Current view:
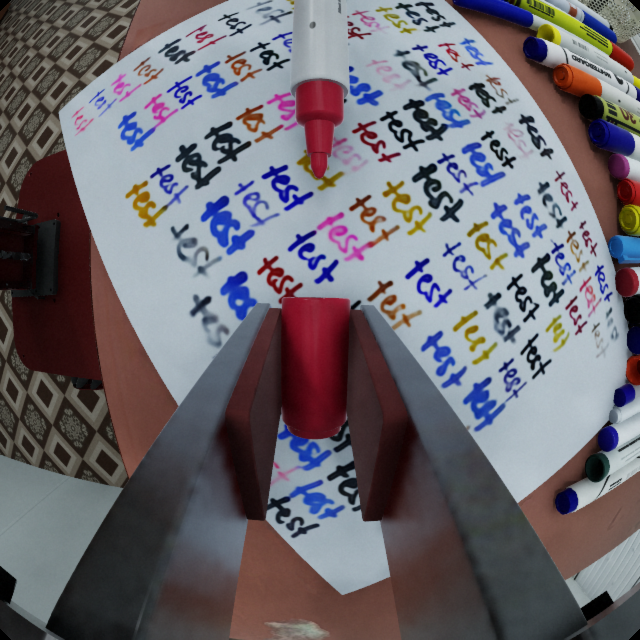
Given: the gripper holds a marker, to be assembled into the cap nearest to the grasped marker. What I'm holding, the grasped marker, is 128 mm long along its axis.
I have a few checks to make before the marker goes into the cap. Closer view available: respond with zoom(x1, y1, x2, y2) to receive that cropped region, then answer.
zoom(200, 60, 460, 320)
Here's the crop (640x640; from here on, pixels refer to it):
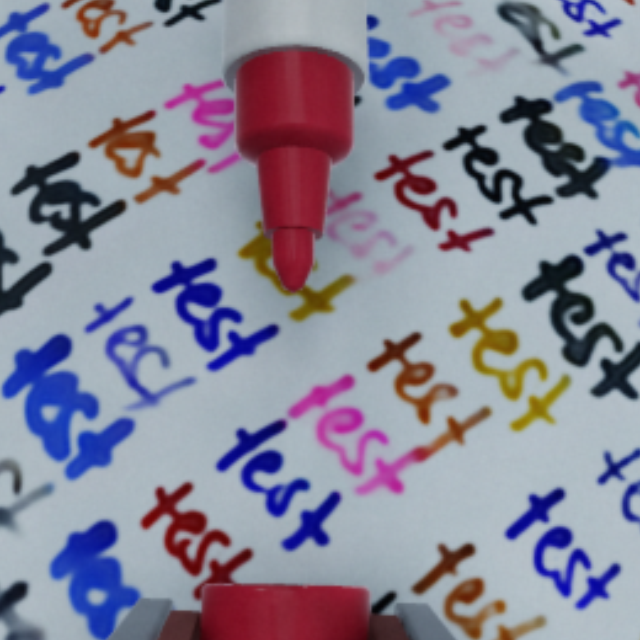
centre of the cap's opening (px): (286, 585)
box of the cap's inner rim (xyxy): [213, 583, 358, 586]
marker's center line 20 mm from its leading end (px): (294, 128)
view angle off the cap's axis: 89.5°
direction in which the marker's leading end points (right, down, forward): [-0.01, 0.98, 0.22]
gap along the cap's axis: 31 mm
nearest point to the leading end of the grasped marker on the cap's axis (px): (292, 279)
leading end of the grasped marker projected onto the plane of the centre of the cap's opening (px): (287, 584)
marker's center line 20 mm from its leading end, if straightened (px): (296, 140)

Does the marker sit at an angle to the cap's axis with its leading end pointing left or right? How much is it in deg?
0.8° right

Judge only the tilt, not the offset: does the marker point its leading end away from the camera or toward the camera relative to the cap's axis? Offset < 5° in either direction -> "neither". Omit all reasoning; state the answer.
away

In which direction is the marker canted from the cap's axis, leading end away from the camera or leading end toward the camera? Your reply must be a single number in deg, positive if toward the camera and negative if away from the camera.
-8.0
